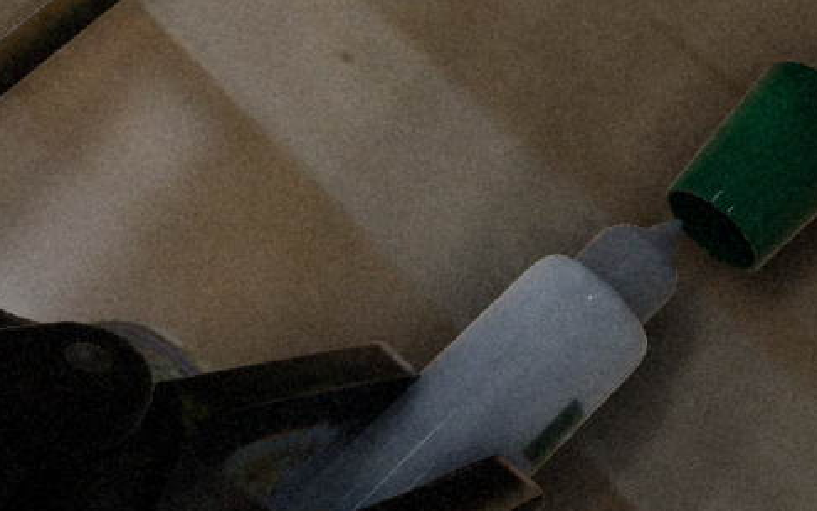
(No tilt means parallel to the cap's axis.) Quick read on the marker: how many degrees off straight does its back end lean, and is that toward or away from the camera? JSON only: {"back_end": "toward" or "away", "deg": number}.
{"back_end": "toward", "deg": 4}
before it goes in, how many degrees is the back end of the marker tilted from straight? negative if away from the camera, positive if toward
+4°
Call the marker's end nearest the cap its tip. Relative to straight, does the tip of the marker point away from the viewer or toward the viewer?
away
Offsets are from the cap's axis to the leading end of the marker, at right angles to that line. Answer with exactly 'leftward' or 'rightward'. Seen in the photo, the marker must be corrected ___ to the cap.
rightward
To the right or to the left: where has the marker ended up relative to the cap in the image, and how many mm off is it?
To the left, 3.6 mm
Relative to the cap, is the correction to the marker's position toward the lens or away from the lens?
Away from the lens
